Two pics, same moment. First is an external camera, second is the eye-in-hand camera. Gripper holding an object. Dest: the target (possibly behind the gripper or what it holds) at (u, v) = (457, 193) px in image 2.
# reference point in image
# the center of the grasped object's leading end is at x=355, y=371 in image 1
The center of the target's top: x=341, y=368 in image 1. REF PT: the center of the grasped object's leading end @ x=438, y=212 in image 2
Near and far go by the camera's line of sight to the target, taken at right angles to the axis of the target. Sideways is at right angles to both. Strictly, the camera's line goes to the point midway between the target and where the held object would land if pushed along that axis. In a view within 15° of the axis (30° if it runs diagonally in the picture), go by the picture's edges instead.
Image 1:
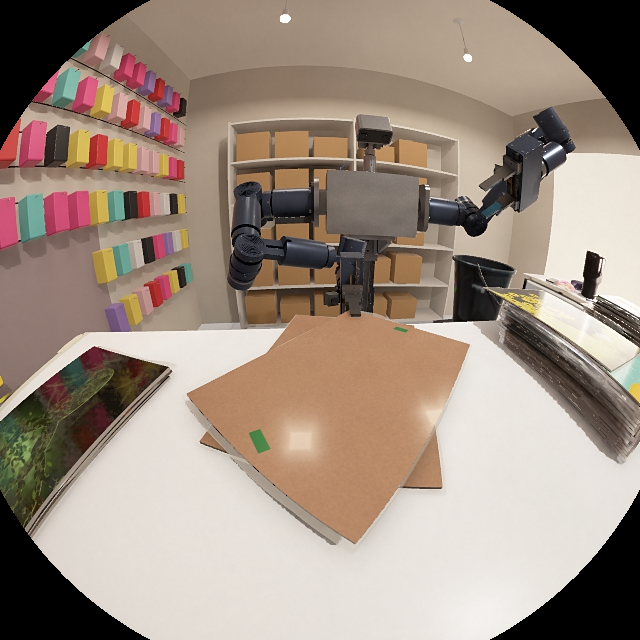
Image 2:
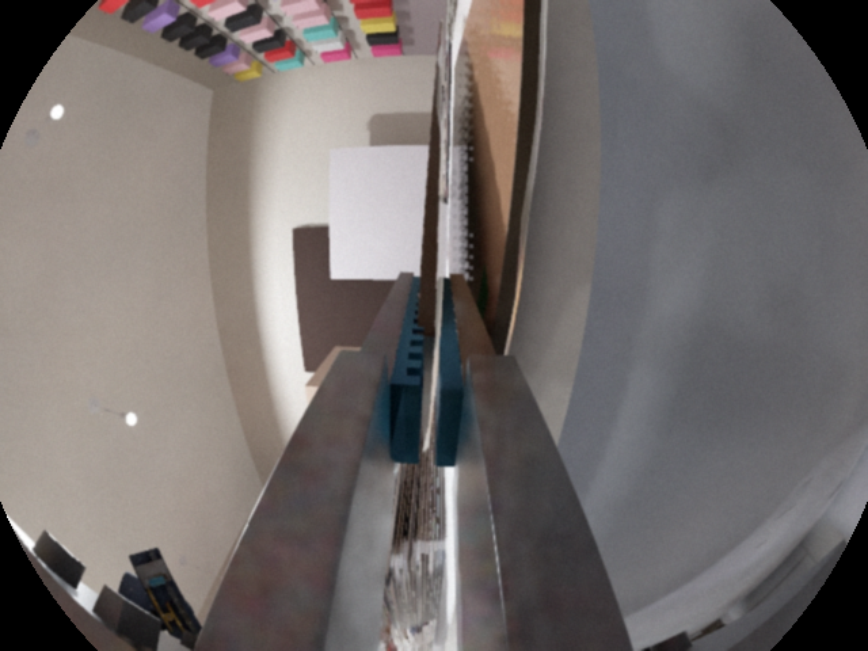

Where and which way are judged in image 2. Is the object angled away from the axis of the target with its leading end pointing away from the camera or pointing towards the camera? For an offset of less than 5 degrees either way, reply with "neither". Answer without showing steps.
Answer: neither

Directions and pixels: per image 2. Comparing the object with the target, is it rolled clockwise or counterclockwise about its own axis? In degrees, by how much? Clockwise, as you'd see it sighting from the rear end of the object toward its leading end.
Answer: Clockwise, 27 degrees

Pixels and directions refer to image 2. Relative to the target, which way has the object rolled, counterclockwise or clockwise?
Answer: Clockwise

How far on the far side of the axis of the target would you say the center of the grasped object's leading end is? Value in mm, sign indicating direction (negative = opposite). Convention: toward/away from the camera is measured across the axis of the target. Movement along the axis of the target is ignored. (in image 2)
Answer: 22.5

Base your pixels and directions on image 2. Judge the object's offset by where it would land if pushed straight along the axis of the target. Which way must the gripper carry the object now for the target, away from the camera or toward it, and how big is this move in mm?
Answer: Toward the camera, 22.5 mm.

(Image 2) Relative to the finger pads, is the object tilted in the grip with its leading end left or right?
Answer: Right
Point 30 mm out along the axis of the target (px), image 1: x=342, y=347
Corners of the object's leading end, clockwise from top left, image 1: x=183, y=396, x=353, y=309, x=472, y=343, x=352, y=551
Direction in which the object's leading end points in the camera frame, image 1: [0.02, 0.91, 0.40]
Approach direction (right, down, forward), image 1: [0.00, 0.91, 0.41]
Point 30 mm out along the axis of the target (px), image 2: x=408, y=192
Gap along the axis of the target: 11.7 mm
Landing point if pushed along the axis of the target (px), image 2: x=455, y=212
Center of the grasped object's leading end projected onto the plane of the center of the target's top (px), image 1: x=354, y=380

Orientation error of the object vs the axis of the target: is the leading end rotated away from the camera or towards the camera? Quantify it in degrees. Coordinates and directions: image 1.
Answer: Towards, 1 degree

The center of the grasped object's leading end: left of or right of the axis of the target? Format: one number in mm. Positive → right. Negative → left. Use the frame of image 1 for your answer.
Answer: 16.1
